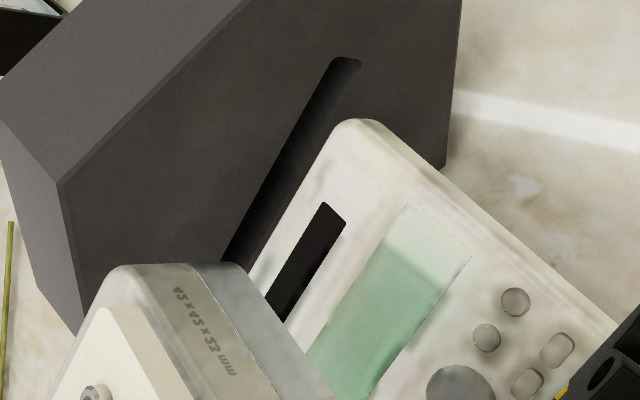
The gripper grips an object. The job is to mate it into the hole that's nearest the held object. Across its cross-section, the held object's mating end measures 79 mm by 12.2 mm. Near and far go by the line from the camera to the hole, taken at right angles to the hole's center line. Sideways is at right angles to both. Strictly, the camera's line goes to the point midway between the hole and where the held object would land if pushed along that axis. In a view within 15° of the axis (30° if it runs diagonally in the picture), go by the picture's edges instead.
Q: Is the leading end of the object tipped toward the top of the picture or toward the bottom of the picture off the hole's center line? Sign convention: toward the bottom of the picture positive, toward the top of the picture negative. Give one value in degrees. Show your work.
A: Leading end at [290, 217]
50 mm back along its center line: [407, 335]
If it were straight, that would be at [410, 333]
The difference has a component of 3.4 px toward the bottom of the picture
At about 3.73 px/mm, that's 3.4 / 3.73 = 0.9 mm
Its tail end leans asin(0.9 / 50) = 1° that way, so its leading end points toward the top of the picture
Answer: -1
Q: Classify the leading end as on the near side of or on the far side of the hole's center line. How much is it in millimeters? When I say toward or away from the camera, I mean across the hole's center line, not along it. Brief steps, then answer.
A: Leading end at [290, 217], hole at [284, 173]
Gap along the axis ≈ 13.2 mm
Pushed straight in, it lands at [262, 190]
Its miss has a component of 4.7 px to the near side
Scale that way ≈ 1.59 px/mm
Offset = 4.7 / 1.59 = 3.0 mm
Answer: Near side, 3.0 mm
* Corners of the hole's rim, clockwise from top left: [333, 55], [364, 60], [243, 271], [210, 277]
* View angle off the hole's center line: 61°
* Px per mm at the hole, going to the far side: 1.6
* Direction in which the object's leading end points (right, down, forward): [-0.65, -0.63, 0.43]
